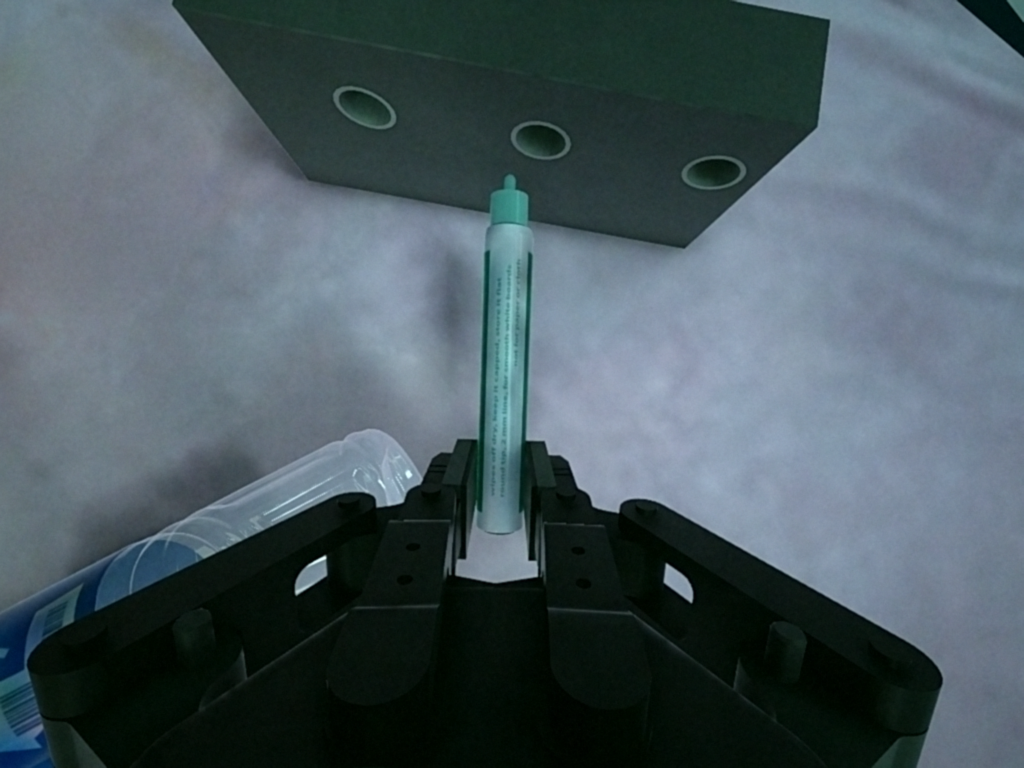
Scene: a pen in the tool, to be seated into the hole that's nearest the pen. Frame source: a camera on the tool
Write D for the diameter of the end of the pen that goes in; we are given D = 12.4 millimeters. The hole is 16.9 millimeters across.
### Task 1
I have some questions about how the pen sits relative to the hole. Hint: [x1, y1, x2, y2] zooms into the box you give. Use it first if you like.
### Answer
[350, 70, 640, 360]
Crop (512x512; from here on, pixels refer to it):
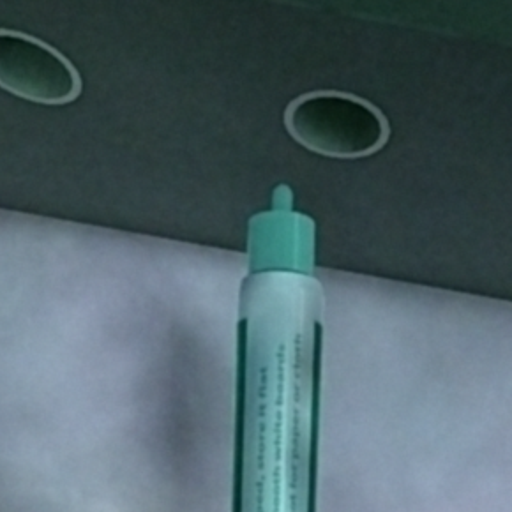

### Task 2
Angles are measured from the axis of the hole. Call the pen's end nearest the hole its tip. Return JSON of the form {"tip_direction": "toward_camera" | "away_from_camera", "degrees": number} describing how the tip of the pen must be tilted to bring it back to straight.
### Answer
{"tip_direction": "away_from_camera", "degrees": 5.3}

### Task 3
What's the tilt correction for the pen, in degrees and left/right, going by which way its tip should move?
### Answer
8.2° right

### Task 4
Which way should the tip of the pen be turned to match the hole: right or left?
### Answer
Right
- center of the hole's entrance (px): [336, 126]
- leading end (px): [282, 185]
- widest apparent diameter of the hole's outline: 90 px
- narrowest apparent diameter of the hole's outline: 55 px
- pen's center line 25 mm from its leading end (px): [278, 318]
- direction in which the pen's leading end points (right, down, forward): [0.03, -1.00, -0.01]
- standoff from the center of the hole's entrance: 13.3 mm
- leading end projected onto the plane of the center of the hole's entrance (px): [294, 119]
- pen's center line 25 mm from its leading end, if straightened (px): [260, 311]
